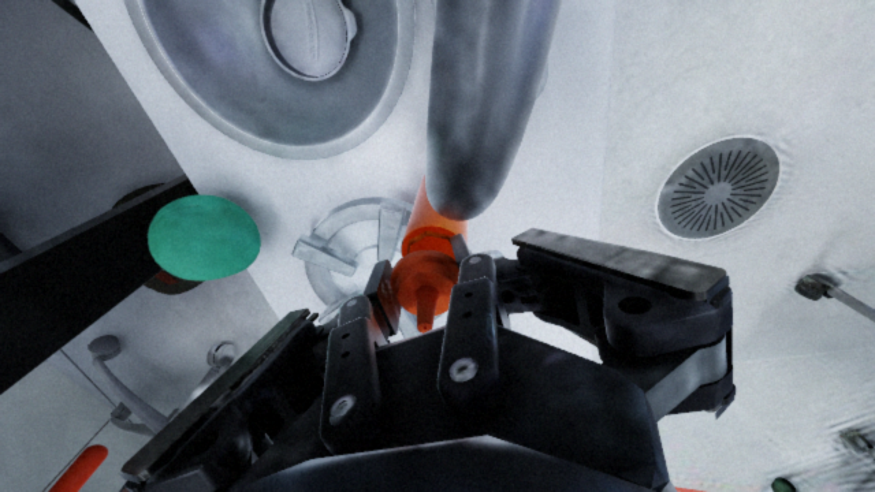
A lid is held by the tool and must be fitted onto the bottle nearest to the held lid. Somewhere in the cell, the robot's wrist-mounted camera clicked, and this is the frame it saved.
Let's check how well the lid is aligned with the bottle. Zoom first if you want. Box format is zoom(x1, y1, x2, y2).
zoom(360, 190, 500, 330)
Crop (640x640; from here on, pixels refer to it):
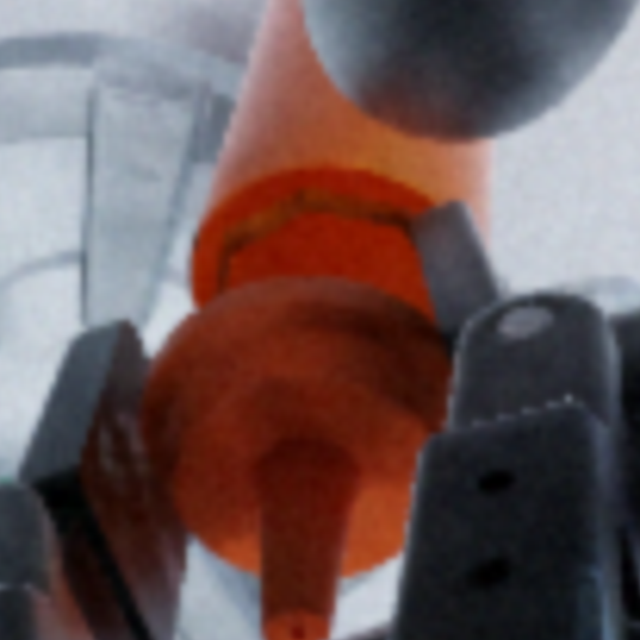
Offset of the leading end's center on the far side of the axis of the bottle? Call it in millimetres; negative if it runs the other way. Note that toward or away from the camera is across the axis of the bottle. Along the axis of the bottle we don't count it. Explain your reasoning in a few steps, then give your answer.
Leading end at [307, 408], bottle at [333, 313]
Gap along the axis ≈ 13.7 mm
Pushed straight on, it lands at [316, 334]
Its miss has a component of 22.9 px away from the camera
Scale that way ≈ 7.28 px/mm
Offset = 22.9 / 7.28 = 3.1 mm
=> 3.1
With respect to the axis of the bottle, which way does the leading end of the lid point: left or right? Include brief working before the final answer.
Leading end at [307, 408]
30 mm back along its center line: [312, 620]
If it were straight, that would be at [282, 619]
The difference has a component of 30.2 px right
At about 11.26 px/mm, that's 30.2 / 11.26 = 2.7 mm
Its rear end leans asin(2.7 / 30) = 5° that way, so its leading end points left
=> left
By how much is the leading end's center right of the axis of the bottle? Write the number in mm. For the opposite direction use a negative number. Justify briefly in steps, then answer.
Leading end at [307, 408], bottle at [333, 313]
Gap along the axis ≈ 13.7 mm
Pushed straight on, it lands at [316, 334]
Its miss has a component of 14.3 px left
Scale that way ≈ 8.77 px/mm
Offset = 14.3 / 8.77 = 1.6 mm
=> -1.6
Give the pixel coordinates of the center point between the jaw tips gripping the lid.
[293, 342]
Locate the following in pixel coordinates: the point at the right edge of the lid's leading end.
[469, 417]
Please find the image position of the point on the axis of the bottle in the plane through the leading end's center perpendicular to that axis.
[325, 386]
